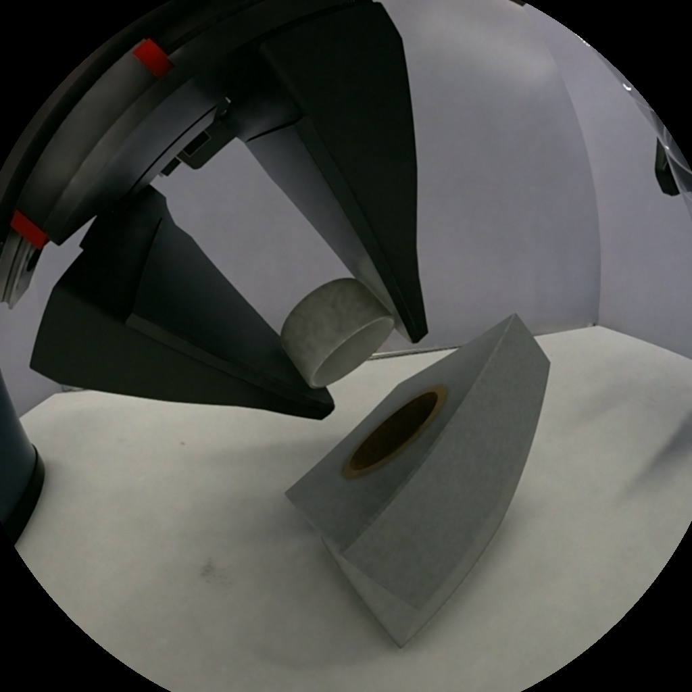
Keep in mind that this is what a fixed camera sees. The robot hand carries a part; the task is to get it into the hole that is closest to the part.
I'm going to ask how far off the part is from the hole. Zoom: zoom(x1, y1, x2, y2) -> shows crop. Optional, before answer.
zoom(200, 240, 520, 560)
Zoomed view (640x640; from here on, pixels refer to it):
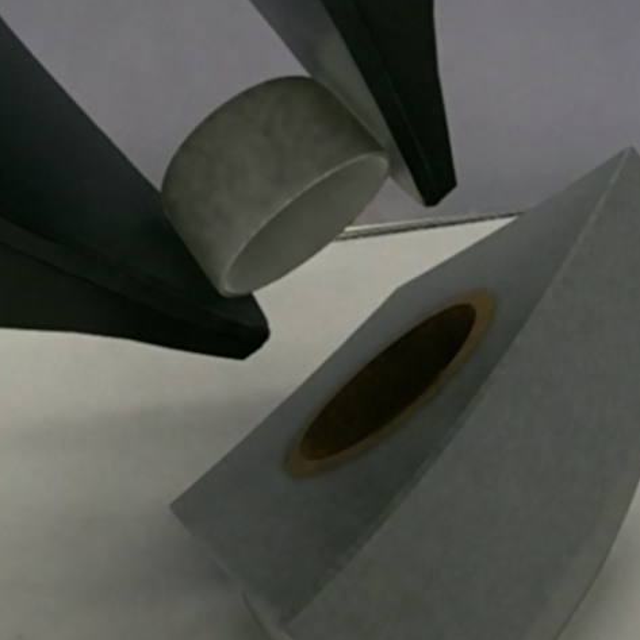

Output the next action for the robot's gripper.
Tilt the part's back end 2° left and 12° to the near side, pivoting on its leading end. Move the part 6 mm left and 4 mm to the far side. Then push it straight in.
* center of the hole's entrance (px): x=385, y=379
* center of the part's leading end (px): x=309, y=229
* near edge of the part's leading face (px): x=291, y=197
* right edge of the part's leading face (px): x=393, y=161
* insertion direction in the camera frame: [0.65, 0.75, -0.10]
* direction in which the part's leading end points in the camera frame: [0.60, 0.74, -0.31]
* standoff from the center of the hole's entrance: 24 mm
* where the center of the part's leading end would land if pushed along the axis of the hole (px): x=421, y=357
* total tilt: 13°
